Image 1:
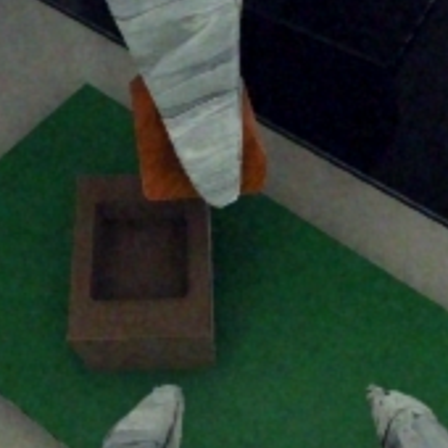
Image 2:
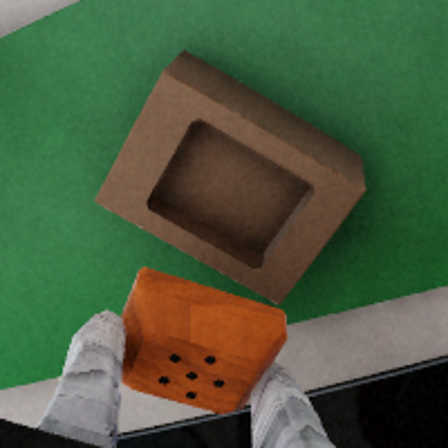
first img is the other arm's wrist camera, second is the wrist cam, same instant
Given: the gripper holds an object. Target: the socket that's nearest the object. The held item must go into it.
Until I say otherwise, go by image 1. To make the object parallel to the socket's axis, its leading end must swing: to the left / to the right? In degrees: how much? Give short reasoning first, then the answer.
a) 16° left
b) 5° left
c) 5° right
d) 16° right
Leading end at (196, 152)
10 mm back along its center line: (195, 122)
If it were straight, that would be at (193, 126)
The difference has a component of 2.8 px to the right
At about 3.32 px/mm, that's 2.8 / 3.32 = 0.8 mm
Its back end leans asin(0.8 / 10) = 5° that way, so its leading end points to the left
Answer: c
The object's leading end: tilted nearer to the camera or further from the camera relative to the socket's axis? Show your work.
If it were straight, the object would be seen about 44° from end-on
It's seen about 54° from end-on
Its back end leans 54 - 44 = 10° further from the camera, so its leading end points nearer to the camera
Answer: nearer
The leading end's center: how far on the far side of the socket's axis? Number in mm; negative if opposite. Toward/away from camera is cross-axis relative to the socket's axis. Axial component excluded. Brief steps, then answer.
Image 1: leading end at (196, 152), socket at (140, 248)
Image 2: leading end at (194, 328), socket at (228, 197)
Let g be the gap along the axis, d the offset away from image 1's camera, and s the offset to the right in image 1
s ≈ 26.2 mm
In image 1 it looks 22.9 mm out along the axis: 0.59 g + 0.8 d - 0.09 s = 22.9
In image 2 it looks 2.6 mm across the axis (right is positive): 1.0 d - 0.05 s = 2.6
Solving: g = 37.5 mm, d = 3.9 mm
Answer: 3.9
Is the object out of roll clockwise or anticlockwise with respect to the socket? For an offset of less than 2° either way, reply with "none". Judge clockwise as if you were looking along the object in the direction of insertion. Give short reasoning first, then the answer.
Across its leading end, its midline runs from (141, 156) to (250, 149)
Matched to the socket, that would run from (140, 151) to (251, 154)
So it's rolled about 7° anticlockwise
Answer: anticlockwise
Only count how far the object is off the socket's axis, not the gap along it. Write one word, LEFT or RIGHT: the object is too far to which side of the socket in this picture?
RIGHT
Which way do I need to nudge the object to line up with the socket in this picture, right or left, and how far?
Left, 26.2 mm
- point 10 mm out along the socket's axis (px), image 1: (134, 231)
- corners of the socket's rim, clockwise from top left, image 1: (94, 201), (187, 198), (188, 298), (89, 301)
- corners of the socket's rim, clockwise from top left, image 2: (195, 115), (318, 188), (258, 271), (143, 206)
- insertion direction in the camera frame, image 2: [0.13, -0.52, 0.85]
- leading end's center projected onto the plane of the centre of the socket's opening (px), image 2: (213, 266)
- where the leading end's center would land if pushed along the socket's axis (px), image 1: (204, 227)
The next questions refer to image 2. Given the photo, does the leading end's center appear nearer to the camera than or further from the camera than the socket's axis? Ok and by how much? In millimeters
26.4 mm further
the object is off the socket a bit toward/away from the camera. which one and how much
away, 26.4 mm
